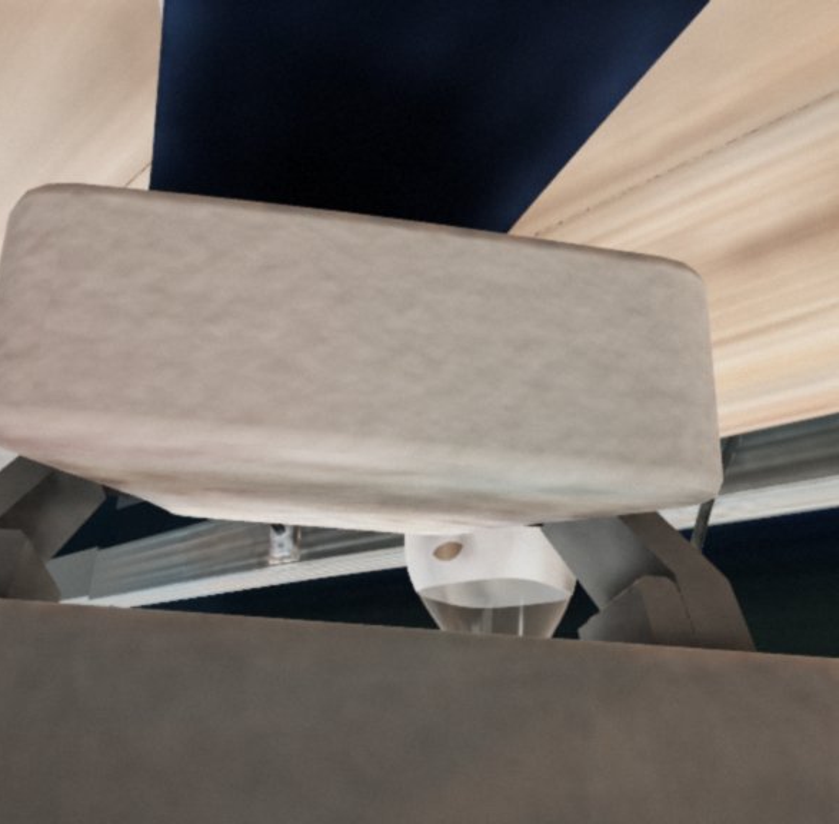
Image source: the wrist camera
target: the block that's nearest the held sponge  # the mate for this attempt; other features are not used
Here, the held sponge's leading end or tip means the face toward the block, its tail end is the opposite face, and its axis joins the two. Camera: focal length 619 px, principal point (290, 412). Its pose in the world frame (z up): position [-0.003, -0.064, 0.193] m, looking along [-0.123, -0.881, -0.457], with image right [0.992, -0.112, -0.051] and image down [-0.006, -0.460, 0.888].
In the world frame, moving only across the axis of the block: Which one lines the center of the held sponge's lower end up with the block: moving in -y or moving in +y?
+y

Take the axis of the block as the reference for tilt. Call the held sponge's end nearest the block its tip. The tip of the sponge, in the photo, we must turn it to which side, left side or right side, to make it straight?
left

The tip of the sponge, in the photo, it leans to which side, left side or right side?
right

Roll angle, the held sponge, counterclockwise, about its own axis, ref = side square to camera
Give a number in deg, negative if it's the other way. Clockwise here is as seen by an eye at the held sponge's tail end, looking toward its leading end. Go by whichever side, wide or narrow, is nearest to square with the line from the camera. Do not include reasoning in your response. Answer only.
-3

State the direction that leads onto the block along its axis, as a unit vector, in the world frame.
[0.00, 0.00, -1.00]

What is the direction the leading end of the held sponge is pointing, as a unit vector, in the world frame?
[0.05, 0.24, -0.97]

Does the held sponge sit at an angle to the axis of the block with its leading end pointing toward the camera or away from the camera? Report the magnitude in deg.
Toward, 14°

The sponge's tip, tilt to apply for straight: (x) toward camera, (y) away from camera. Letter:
y

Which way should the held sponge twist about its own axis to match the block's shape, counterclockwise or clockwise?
Clockwise

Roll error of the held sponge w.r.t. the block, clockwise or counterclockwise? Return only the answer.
Counterclockwise

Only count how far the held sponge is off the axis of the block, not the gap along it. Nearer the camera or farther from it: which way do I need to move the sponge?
Nearer the camera.

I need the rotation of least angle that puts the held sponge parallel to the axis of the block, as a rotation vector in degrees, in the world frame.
[-14, 3, 0]

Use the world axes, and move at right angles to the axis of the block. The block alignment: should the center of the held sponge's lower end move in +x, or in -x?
-x

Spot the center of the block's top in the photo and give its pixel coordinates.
(314, 243)

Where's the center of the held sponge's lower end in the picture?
(337, 373)

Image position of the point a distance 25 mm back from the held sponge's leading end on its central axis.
(328, 508)

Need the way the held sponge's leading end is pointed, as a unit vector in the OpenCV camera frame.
[0.08, -0.97, 0.23]

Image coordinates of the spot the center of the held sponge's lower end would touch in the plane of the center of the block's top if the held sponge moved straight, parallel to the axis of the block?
(338, 305)
